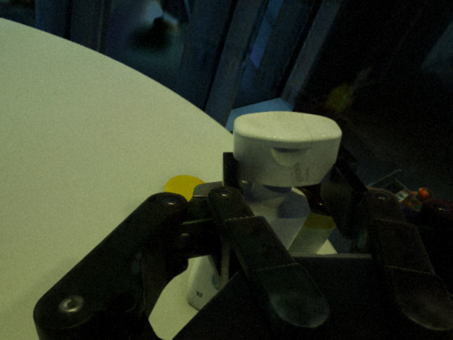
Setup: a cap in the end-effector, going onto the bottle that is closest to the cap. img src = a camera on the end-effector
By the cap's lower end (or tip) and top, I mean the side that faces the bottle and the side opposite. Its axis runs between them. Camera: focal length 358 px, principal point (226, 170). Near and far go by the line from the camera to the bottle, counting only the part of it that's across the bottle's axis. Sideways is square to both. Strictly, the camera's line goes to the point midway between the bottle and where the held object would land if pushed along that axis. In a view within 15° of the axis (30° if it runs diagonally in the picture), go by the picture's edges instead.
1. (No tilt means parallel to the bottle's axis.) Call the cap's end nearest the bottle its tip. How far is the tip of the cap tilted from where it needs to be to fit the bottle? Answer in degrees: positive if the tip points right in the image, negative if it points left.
+16°

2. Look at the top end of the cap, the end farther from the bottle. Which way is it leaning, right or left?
Left

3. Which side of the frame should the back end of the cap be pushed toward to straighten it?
Right

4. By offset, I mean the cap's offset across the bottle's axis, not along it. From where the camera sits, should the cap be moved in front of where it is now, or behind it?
behind

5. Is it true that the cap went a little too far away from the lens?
No
